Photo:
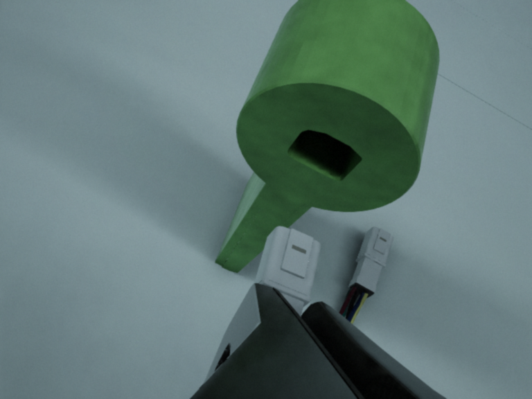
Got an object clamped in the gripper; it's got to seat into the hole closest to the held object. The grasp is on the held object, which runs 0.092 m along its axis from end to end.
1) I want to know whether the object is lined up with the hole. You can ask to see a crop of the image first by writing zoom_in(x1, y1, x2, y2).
zoom_in(140, 50, 440, 350)
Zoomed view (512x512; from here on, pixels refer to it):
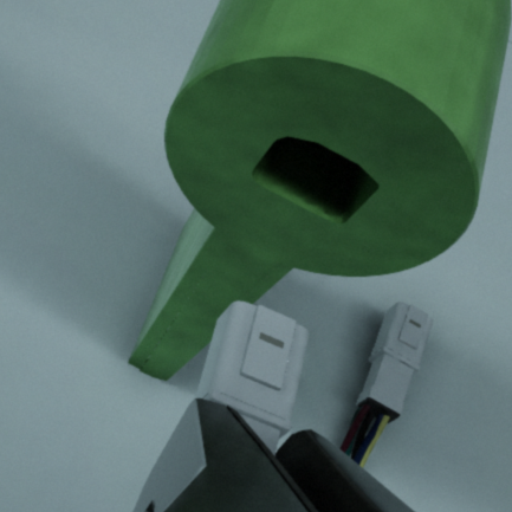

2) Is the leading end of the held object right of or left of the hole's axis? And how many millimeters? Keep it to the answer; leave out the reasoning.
0.4 mm left
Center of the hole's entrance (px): (314, 179)
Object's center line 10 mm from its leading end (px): (244, 391)
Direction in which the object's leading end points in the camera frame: [0.27, -0.77, 0.57]
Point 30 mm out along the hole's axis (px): (260, 350)
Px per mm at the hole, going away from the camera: 4.5
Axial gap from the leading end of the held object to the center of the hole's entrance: 27.4 mm
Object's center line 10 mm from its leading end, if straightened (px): (243, 391)
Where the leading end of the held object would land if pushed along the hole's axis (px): (314, 169)
